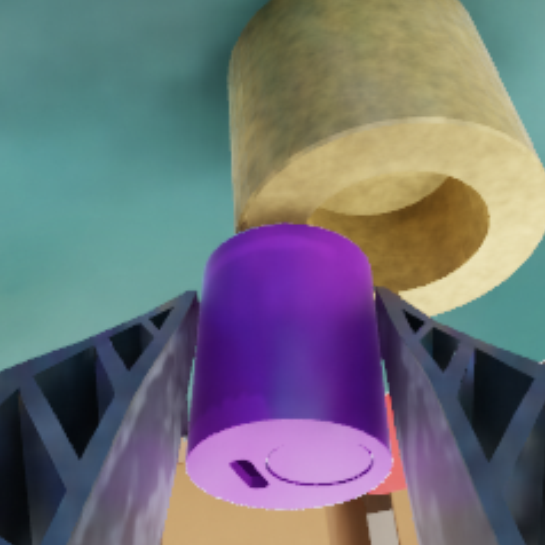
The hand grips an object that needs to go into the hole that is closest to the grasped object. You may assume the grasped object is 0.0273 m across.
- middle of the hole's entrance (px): [395, 237]
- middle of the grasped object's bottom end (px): [287, 276]
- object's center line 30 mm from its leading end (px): [289, 468]
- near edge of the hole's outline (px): [388, 173]
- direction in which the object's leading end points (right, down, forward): [-0.02, -0.64, 0.77]
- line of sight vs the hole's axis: 53°
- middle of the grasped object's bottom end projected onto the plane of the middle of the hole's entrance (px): [285, 262]
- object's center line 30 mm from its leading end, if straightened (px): [307, 466]

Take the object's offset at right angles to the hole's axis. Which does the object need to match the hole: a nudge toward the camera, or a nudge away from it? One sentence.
It needs a nudge toward the camera.

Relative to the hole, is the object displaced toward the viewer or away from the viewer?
Away from the viewer

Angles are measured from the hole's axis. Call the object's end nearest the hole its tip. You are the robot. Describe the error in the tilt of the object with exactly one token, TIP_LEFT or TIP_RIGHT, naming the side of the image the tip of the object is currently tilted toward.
TIP_RIGHT
